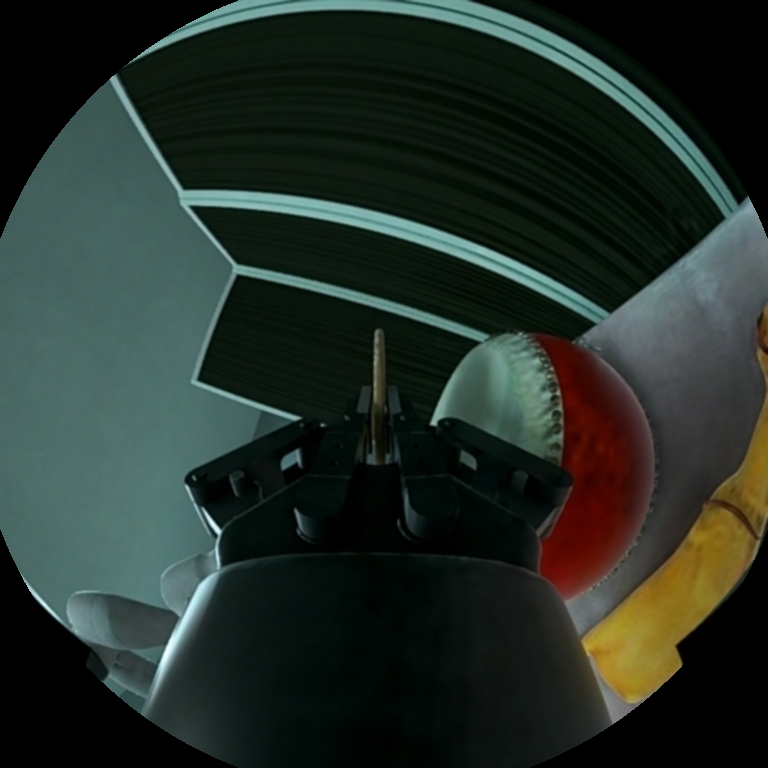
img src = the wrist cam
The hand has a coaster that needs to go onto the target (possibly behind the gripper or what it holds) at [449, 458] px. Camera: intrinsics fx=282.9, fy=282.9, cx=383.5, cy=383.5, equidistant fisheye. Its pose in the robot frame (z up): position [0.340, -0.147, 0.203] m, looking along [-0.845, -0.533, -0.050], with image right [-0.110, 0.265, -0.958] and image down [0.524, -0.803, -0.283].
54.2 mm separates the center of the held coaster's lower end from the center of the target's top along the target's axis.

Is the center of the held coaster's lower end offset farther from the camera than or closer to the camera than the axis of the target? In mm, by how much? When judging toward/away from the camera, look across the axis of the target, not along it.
Can't tell exactly from this view: somewhere between 6.0 mm closer and 5.0 mm farther. A closer look or another angle would help.

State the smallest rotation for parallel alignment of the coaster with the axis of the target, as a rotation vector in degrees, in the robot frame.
[-15, -7, 0]

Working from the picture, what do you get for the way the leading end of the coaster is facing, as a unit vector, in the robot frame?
[-0.13, 0.26, -0.96]

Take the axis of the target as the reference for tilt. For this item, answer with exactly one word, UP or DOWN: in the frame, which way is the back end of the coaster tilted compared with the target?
DOWN

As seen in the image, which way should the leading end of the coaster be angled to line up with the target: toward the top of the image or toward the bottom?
bottom

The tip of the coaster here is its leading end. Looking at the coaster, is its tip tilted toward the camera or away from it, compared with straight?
toward

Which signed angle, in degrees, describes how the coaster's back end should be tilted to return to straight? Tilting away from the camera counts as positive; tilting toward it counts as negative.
-5°

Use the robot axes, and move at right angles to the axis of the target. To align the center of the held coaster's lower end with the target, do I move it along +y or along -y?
-y

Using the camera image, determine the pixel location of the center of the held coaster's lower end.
[383, 438]

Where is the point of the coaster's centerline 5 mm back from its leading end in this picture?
[376, 438]

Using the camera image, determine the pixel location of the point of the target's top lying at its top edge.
[474, 346]

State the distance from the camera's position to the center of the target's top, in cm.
22.3 cm

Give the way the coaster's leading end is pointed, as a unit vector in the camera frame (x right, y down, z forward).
[1.00, -0.01, 0.02]

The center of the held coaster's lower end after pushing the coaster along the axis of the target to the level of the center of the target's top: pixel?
[451, 456]

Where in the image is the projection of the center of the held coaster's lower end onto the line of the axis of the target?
[382, 441]
